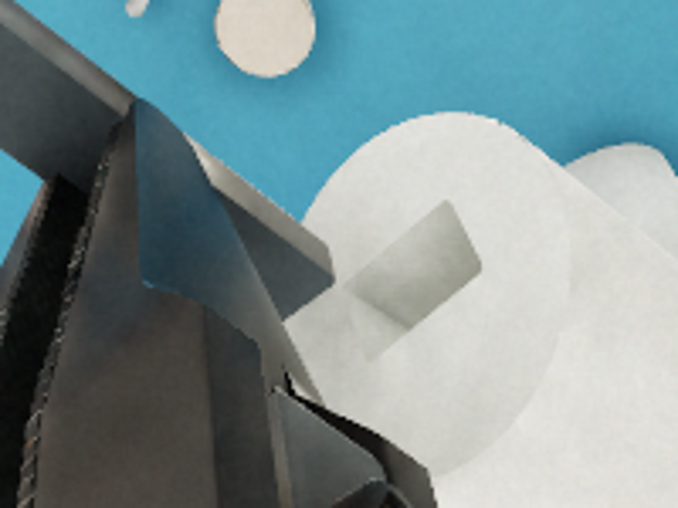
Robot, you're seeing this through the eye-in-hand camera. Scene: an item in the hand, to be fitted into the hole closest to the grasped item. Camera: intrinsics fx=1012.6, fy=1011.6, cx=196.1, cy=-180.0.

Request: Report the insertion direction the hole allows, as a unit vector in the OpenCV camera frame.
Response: [0.71, 0.59, 0.40]
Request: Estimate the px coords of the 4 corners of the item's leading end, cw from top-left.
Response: (256, 303), (334, 247), (342, 283), (261, 341)
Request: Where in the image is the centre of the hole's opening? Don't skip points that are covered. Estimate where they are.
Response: (408, 278)
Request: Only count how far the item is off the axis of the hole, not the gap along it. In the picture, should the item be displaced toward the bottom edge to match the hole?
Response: No
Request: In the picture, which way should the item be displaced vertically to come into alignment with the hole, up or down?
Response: Up
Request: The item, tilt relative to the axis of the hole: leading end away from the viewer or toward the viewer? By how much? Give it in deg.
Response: Toward, 3°
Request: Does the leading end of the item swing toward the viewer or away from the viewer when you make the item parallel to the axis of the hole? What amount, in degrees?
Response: Away, 3°
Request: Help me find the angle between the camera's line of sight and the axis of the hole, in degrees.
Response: 43°
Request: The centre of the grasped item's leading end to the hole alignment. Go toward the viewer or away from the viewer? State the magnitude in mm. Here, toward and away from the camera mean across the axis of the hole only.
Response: Toward, 5 mm
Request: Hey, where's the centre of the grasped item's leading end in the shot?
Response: (297, 293)
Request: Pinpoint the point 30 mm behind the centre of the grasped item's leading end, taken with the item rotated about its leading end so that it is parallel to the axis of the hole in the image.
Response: (62, 152)
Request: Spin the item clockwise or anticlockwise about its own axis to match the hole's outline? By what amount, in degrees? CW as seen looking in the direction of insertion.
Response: Anticlockwise, 4°
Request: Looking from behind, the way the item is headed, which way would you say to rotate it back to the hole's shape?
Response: Counterclockwise.
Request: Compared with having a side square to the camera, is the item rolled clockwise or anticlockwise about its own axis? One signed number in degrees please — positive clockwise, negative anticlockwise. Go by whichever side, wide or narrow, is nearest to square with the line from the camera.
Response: 34
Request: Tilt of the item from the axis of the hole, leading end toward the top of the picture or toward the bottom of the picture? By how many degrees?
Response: Down, 4°
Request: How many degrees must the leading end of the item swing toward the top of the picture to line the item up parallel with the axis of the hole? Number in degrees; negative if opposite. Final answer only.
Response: 4
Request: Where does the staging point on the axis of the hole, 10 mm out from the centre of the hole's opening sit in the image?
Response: (342, 235)
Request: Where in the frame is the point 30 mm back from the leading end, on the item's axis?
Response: (71, 124)
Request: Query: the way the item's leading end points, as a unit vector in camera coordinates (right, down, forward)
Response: [0.69, 0.64, 0.33]
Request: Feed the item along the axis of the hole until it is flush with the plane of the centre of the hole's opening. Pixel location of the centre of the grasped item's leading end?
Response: (347, 323)
